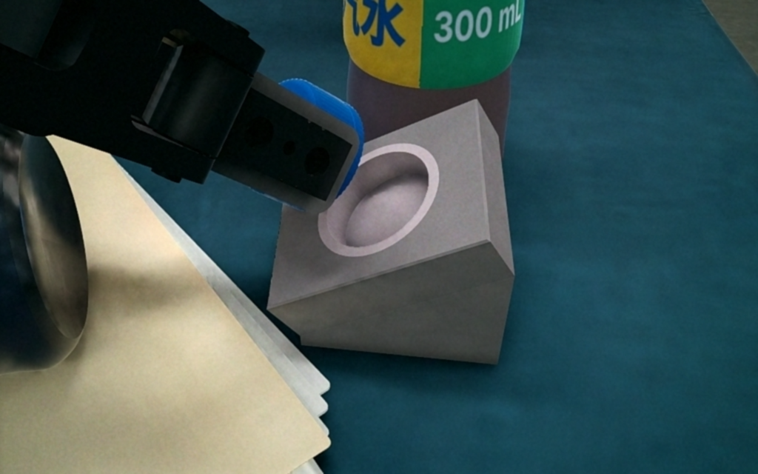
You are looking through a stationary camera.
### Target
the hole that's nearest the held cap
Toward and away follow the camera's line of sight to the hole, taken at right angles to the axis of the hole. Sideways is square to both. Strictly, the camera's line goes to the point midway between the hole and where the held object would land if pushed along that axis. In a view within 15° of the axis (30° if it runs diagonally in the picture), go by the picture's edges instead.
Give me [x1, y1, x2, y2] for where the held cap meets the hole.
[240, 70, 470, 300]
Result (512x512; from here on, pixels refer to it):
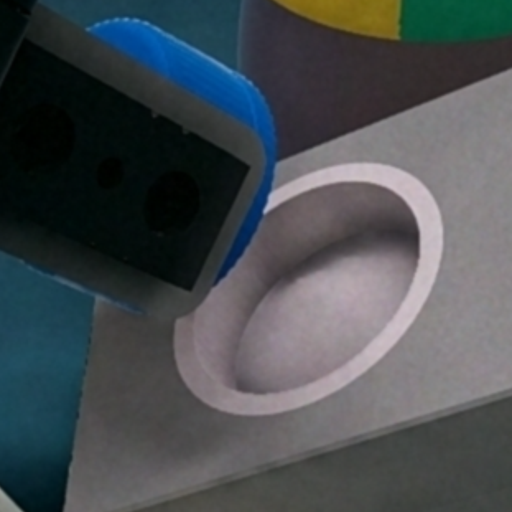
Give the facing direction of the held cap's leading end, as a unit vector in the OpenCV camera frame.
[0.65, 0.26, 0.71]
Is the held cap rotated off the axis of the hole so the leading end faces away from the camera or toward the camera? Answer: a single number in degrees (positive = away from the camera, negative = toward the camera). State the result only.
7
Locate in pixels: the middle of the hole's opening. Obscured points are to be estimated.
[303, 283]
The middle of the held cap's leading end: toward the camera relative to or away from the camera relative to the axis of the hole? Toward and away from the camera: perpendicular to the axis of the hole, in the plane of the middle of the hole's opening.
away
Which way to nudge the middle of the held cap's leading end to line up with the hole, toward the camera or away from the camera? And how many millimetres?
toward, 10 mm
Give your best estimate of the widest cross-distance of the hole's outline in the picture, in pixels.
262 px
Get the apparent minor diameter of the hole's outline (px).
167 px
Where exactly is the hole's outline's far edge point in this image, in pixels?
[251, 224]
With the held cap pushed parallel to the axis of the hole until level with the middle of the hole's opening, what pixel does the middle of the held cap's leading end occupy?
[247, 266]
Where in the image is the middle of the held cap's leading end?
[181, 192]
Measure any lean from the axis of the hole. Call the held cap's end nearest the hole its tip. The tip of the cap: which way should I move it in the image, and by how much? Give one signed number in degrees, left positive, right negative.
18°
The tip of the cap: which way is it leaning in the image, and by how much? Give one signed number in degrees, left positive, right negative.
-18°
